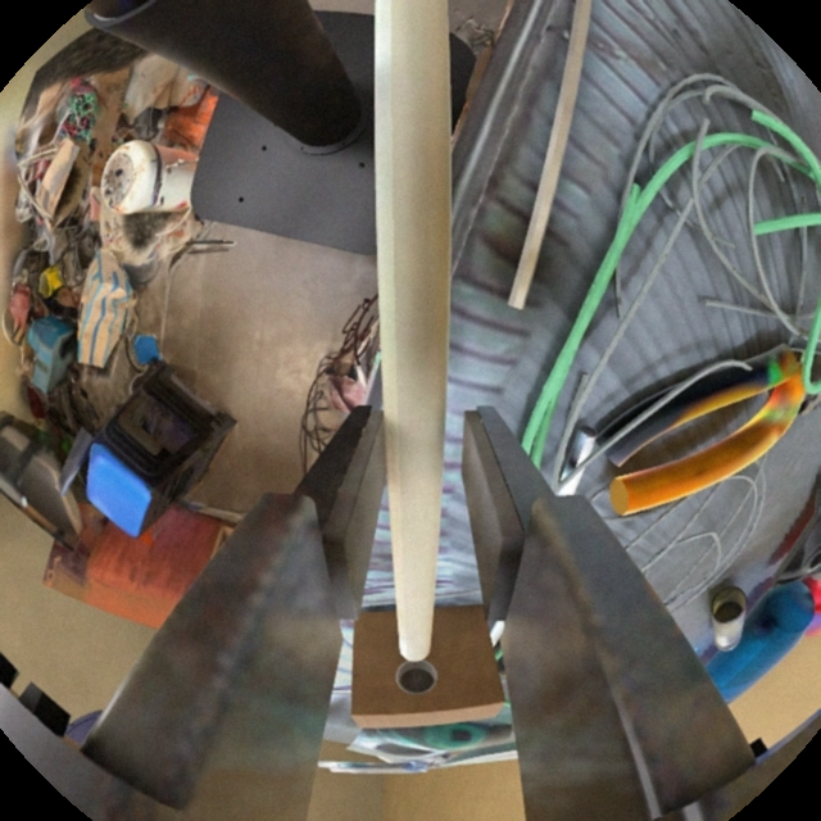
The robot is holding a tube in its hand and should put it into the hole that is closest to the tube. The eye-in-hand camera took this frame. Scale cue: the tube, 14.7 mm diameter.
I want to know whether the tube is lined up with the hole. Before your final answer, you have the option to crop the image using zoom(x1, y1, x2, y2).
zoom(330, 580, 490, 740)
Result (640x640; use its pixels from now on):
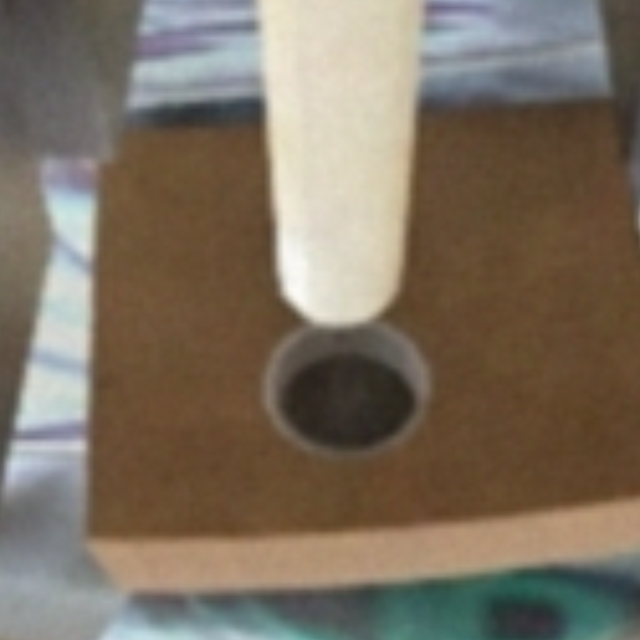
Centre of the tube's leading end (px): (340, 275)
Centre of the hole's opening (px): (346, 385)
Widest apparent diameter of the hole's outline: 152 px
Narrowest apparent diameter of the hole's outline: 128 px
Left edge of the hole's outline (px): (270, 387)
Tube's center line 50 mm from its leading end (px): (340, 84)
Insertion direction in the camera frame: [0.03, 0.89, 0.45]
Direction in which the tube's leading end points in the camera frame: [0.01, 0.88, 0.48]
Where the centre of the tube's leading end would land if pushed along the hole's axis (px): (343, 349)
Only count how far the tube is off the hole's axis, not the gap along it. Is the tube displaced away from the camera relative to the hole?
Yes
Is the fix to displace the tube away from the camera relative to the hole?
No
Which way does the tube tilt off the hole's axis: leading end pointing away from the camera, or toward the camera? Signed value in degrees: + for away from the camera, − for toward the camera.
+2
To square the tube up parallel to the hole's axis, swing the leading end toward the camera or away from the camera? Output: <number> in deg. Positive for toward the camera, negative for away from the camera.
+2
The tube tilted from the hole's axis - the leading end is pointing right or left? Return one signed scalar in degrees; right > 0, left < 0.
-1
